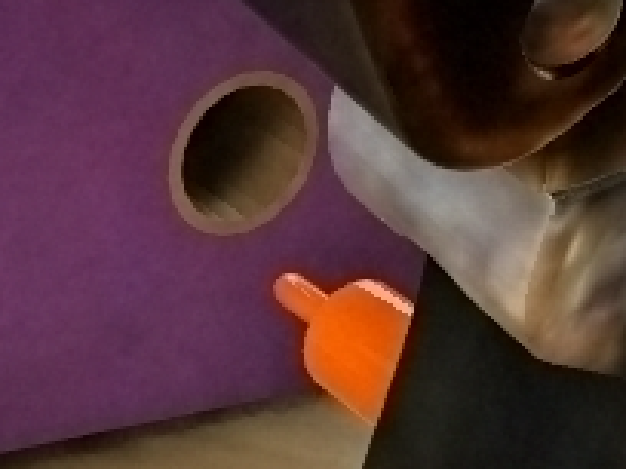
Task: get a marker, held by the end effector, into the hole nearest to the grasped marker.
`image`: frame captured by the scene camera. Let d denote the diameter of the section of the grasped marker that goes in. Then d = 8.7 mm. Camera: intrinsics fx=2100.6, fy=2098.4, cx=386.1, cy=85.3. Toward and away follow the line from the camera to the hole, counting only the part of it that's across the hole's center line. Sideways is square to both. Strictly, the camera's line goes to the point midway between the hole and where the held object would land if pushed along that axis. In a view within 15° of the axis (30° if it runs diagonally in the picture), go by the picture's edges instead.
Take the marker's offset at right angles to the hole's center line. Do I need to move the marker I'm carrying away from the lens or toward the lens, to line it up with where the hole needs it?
I need to move it toward the lens.
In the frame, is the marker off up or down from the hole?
down
